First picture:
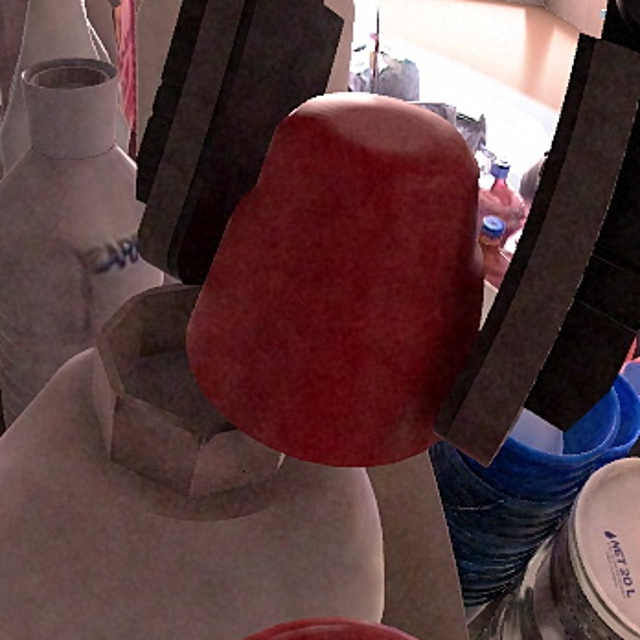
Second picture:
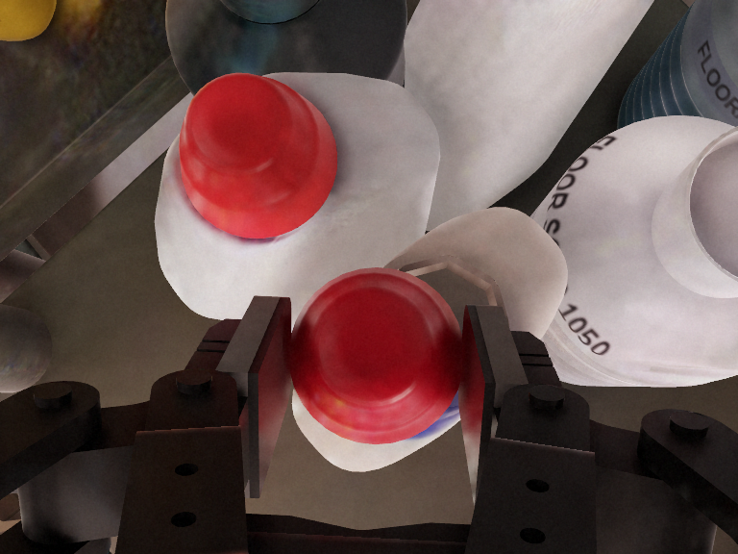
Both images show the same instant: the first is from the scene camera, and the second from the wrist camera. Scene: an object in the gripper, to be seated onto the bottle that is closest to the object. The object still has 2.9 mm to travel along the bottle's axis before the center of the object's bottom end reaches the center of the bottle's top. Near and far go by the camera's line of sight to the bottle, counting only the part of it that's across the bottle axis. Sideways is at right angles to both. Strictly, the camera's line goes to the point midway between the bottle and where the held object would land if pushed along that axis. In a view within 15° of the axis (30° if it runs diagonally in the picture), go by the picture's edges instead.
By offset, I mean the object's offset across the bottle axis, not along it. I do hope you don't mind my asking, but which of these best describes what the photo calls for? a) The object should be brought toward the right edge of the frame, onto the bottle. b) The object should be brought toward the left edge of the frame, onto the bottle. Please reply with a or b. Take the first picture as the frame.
b
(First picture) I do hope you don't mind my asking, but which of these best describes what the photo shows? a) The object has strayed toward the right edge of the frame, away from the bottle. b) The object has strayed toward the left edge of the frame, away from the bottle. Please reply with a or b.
a
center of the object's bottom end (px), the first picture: [330, 352]
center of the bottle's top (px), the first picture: [209, 347]
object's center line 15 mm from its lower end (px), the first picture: [358, 244]
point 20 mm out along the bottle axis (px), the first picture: [227, 203]
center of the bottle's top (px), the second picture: [440, 322]
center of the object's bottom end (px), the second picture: [376, 354]
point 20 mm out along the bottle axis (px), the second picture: [446, 314]
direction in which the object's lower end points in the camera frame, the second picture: [0.04, 0.14, 0.99]
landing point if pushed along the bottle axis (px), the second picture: [376, 355]
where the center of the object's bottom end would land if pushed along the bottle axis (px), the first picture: [324, 371]
